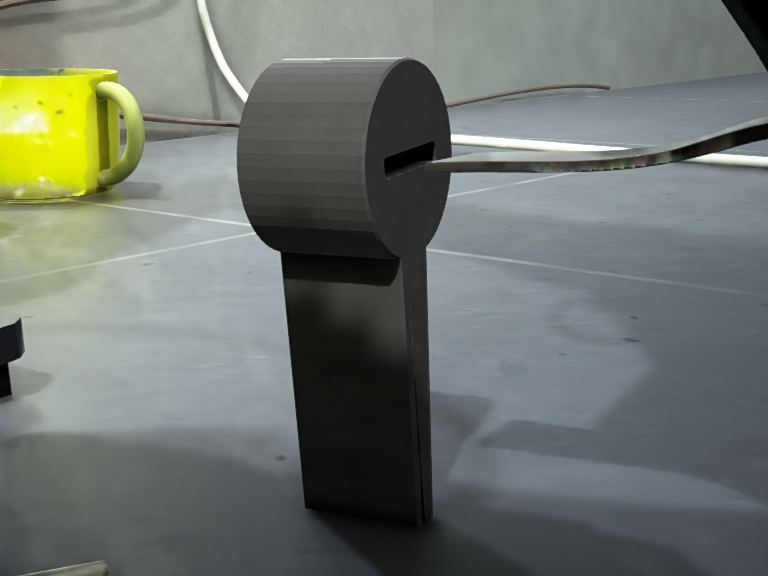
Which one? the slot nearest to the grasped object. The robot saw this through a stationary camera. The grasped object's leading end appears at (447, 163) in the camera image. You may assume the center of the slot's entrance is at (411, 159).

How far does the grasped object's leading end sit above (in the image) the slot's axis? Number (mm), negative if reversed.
-0.4
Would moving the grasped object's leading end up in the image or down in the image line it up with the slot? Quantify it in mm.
up, 0.4 mm
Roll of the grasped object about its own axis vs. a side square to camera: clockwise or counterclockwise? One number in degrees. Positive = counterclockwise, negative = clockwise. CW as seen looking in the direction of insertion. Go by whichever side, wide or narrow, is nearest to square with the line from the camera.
6
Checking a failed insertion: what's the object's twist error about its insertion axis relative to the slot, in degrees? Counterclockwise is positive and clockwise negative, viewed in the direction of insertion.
-4°
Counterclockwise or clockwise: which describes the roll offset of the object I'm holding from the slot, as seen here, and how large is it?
Clockwise, 4°.
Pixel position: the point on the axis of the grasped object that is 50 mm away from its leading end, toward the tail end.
(714, 169)
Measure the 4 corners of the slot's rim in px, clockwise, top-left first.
(383, 158), (435, 139), (436, 161), (385, 181)
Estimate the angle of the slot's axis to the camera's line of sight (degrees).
64 degrees
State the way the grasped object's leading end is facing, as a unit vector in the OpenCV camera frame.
[-0.89, -0.06, 0.46]
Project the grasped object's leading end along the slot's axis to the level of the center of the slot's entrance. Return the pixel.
(412, 162)
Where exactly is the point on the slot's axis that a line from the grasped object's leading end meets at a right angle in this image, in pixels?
(446, 160)
